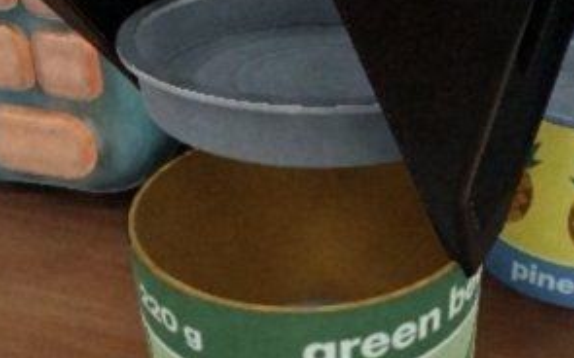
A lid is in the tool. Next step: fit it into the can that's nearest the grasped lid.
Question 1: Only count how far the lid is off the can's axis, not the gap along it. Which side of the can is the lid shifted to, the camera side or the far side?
The far side, 4.5 mm.
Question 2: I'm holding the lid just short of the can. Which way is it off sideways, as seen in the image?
Right.
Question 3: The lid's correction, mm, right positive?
-2.5 mm
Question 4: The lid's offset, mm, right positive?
2.5 mm
